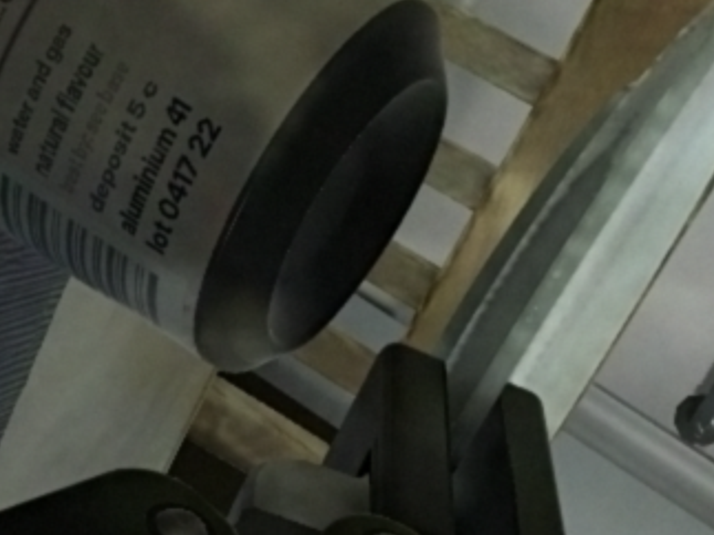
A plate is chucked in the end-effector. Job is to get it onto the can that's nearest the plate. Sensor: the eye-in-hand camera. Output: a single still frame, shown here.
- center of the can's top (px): (354, 223)
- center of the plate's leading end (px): (509, 298)
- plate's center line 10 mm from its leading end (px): (563, 331)
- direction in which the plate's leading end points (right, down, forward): [-0.82, -0.53, 0.20]
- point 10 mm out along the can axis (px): (406, 257)

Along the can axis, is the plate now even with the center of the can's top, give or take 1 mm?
no
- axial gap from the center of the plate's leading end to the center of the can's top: 25.8 mm
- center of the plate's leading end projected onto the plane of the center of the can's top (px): (377, 213)

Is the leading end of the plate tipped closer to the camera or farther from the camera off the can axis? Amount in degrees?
0.4 degrees closer

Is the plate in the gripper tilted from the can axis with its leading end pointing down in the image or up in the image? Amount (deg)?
0.5 degrees down

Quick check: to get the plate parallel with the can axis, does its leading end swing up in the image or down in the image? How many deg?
0.5 degrees up

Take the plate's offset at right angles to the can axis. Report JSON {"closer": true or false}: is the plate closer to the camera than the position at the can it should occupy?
{"closer": false}

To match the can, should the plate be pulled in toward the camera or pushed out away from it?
Pulled in
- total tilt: 0.7 degrees
